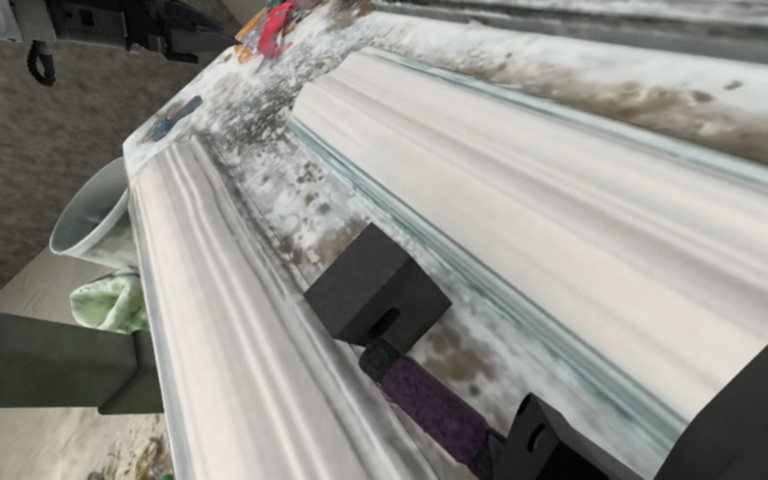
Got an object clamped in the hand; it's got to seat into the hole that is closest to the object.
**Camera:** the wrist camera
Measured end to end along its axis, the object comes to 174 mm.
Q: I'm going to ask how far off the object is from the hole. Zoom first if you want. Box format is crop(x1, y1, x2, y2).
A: crop(260, 240, 500, 480)
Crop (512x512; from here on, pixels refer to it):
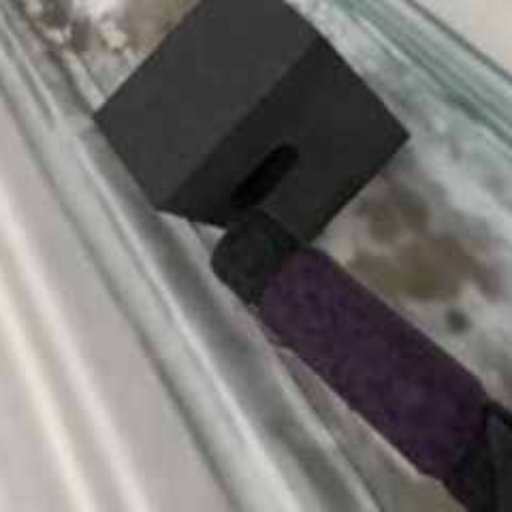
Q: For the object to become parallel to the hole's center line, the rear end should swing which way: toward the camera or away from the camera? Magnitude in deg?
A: Toward, 8°
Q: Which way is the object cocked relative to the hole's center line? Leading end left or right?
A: Left
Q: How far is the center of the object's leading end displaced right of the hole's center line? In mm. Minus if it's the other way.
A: -14.0
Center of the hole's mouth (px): (265, 178)
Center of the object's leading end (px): (229, 230)
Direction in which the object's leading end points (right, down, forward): [-0.76, -0.49, 0.44]
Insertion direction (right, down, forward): [-0.60, -0.53, 0.59]
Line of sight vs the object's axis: 74°
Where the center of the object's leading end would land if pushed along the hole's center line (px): (217, 215)
